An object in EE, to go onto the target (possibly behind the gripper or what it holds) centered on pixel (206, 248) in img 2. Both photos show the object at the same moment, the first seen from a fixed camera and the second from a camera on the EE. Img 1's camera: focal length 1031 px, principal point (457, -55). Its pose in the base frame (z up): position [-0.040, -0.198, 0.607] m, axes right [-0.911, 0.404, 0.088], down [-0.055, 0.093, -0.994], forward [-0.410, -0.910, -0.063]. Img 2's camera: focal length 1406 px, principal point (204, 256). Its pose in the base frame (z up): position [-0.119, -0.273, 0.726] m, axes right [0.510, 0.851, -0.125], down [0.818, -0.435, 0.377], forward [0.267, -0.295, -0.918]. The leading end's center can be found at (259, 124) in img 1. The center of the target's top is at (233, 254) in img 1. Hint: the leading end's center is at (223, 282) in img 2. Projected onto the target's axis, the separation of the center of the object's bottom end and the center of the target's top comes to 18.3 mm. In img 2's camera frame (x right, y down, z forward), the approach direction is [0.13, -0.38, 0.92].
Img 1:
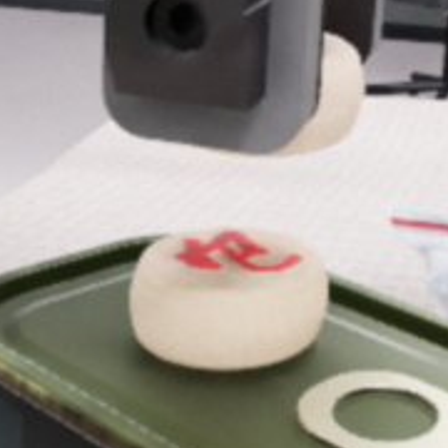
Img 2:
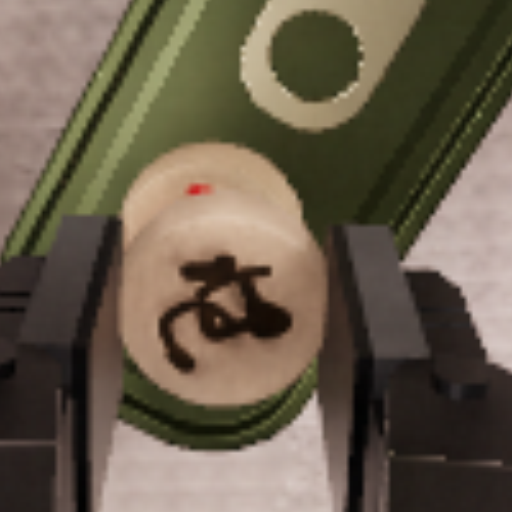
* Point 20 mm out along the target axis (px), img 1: (245, 101)
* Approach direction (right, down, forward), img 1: [-0.09, 0.99, 0.06]
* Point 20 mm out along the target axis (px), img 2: (185, 311)
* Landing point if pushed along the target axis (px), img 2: (239, 226)
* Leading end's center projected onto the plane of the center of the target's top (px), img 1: (247, 269)

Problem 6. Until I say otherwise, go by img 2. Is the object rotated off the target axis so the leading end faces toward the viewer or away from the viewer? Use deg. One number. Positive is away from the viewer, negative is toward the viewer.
+3

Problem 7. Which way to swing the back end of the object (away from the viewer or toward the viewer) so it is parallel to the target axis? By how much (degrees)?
Away, 3°

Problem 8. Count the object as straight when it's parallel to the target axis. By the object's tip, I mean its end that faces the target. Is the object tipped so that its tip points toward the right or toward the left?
Its tip points toward the left.

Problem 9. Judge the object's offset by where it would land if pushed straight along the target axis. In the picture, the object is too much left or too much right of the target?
Too much right

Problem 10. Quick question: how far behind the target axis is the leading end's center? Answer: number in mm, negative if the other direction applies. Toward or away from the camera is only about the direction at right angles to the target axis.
-4.3

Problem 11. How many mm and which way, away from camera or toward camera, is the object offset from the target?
4.3 mm toward the camera.

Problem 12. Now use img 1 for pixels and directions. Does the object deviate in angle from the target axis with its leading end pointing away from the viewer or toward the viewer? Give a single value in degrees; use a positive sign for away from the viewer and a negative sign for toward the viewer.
+6

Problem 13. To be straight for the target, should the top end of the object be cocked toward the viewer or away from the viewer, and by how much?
Away from the viewer, 6°

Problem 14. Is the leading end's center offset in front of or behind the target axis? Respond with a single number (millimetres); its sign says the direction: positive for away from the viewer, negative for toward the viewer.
-5.0
